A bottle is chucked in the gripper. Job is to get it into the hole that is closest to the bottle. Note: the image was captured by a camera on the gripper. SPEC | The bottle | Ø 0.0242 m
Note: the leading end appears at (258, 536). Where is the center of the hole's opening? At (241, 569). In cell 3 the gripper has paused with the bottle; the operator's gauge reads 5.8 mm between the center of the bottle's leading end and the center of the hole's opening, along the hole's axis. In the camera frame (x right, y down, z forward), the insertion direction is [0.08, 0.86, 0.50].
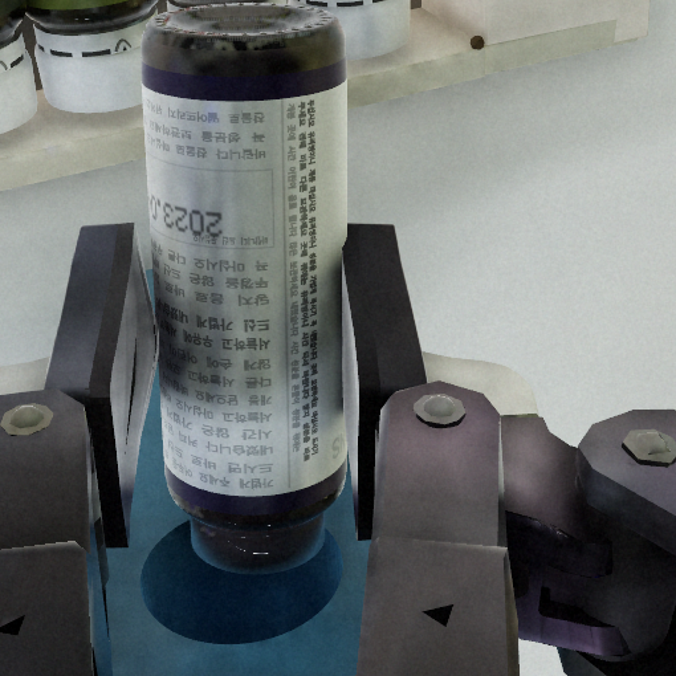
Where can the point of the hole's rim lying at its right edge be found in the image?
(341, 555)
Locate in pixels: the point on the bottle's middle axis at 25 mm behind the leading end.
(253, 369)
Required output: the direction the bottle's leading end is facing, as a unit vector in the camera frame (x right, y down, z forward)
[0.01, 0.93, 0.38]
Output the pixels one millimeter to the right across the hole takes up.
7.2
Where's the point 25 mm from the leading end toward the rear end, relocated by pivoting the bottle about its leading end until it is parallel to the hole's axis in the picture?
(239, 383)
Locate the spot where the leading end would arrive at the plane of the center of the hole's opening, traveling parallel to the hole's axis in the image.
(262, 568)
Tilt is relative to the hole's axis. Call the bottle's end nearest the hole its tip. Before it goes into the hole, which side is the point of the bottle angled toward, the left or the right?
It's angled toward the left.
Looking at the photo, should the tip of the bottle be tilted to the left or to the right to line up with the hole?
To the right.
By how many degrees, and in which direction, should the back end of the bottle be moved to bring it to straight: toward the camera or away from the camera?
7°, toward the camera
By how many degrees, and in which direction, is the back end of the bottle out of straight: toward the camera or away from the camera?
7°, away from the camera
